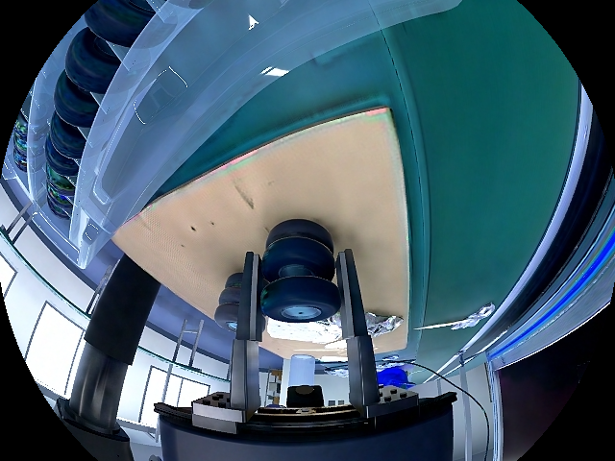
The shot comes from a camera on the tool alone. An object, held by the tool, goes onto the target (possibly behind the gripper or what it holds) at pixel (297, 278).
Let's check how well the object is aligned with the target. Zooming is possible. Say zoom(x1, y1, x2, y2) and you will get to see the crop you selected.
zoom(230, 220, 370, 360)
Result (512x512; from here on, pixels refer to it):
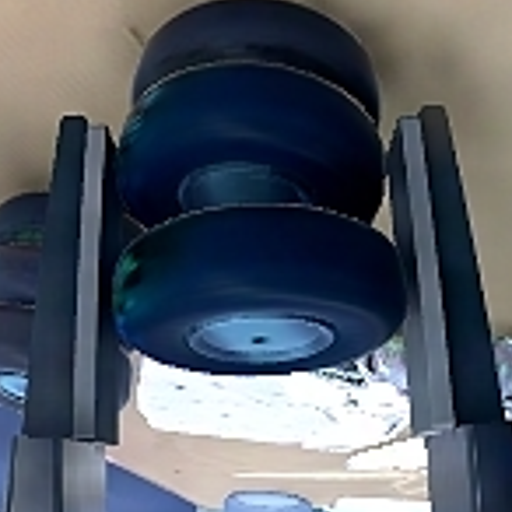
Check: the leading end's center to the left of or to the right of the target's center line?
Right
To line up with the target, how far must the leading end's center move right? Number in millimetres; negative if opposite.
-2.5
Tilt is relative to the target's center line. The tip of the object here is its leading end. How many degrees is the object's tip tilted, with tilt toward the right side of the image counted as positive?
-7°
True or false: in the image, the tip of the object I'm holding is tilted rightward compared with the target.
False
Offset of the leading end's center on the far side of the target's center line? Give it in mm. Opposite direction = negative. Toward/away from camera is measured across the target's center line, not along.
1.5
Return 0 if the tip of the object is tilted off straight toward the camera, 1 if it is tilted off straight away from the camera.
0
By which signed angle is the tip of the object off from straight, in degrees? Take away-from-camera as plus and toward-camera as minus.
-4°
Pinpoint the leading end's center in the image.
(257, 258)
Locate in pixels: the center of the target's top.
(246, 213)
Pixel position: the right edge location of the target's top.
(369, 224)
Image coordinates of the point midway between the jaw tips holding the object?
(254, 142)
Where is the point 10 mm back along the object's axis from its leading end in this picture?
(260, 318)
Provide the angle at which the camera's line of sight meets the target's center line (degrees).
58°
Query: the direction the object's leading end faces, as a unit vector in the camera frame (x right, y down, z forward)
[-0.05, -0.76, 0.65]
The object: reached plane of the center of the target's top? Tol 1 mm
No
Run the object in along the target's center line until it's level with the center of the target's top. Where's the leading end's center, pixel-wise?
(261, 219)
